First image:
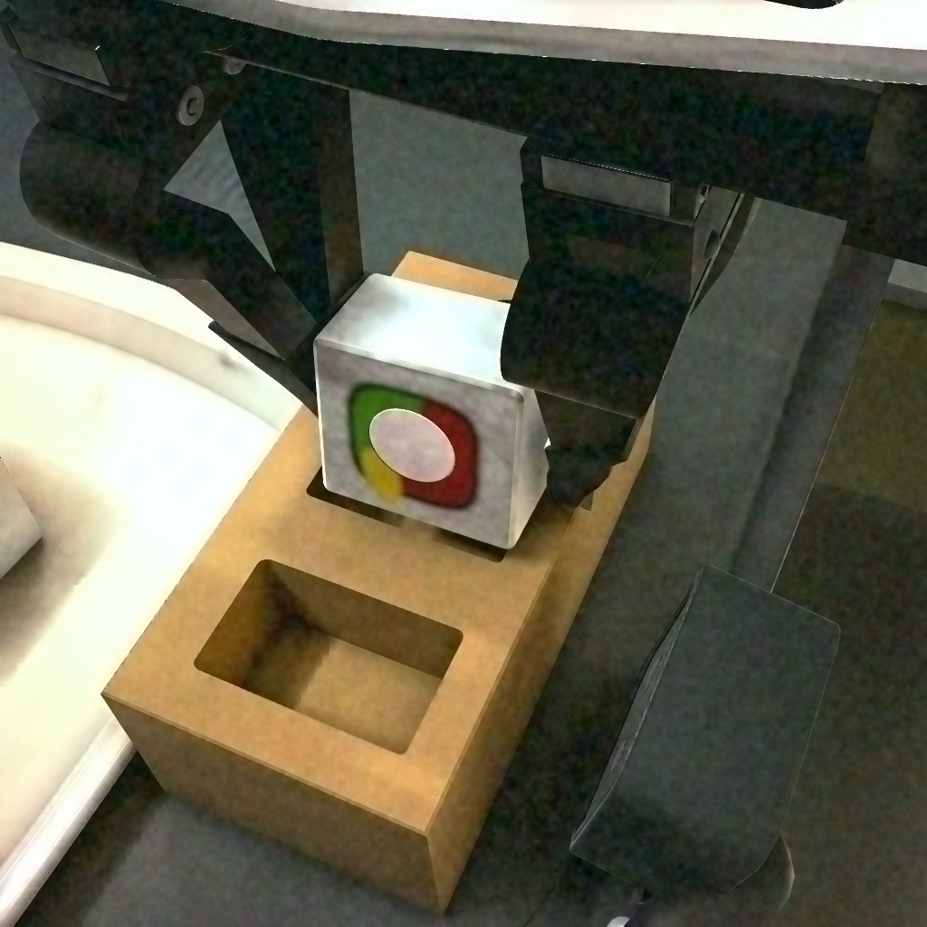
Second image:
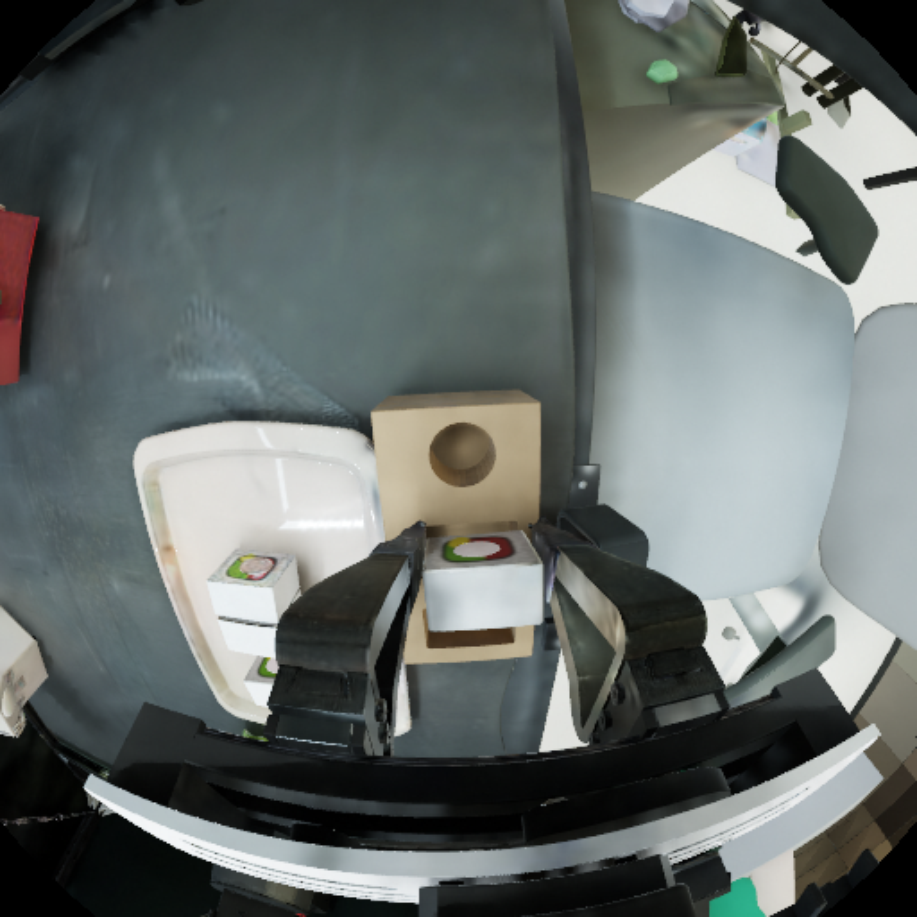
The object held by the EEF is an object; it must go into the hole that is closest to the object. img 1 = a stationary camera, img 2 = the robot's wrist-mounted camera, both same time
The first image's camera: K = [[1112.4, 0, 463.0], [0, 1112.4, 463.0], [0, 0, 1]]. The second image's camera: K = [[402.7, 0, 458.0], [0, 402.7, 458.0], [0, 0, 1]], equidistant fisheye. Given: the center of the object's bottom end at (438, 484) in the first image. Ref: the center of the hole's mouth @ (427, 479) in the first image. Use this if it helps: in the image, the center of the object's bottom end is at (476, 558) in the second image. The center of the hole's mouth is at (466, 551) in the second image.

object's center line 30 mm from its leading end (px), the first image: (439, 356)
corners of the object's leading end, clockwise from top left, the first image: (373, 422), (553, 477), (512, 554), (322, 491)
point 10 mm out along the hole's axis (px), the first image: (423, 446)
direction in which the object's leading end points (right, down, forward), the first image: [-0.02, 0.72, 0.69]
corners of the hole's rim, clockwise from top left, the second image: (412, 526), (517, 520), (517, 573), (418, 579)
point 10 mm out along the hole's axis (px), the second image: (468, 564)
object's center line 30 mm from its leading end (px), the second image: (482, 591)
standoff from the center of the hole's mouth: 2.8 mm
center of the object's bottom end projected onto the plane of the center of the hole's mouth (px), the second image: (476, 555)
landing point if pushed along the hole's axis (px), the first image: (439, 493)
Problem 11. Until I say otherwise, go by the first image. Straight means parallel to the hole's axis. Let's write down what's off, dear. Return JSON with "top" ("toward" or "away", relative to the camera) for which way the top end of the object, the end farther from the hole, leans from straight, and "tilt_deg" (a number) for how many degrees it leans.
{"top": "away", "tilt_deg": 8}
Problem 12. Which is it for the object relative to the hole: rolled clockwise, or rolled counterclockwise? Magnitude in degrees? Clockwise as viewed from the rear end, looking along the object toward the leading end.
counterclockwise, 1°
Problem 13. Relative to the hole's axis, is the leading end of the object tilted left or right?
left
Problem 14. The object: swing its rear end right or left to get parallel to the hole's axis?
left
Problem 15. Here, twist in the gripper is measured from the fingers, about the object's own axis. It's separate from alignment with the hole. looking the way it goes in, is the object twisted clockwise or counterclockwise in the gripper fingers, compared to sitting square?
counterclockwise
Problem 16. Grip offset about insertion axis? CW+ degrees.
-4°
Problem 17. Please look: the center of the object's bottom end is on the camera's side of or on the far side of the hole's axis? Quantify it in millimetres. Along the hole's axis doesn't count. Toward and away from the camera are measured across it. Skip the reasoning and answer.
camera's side, 3.5 mm
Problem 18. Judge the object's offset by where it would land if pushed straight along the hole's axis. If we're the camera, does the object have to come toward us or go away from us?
away from us
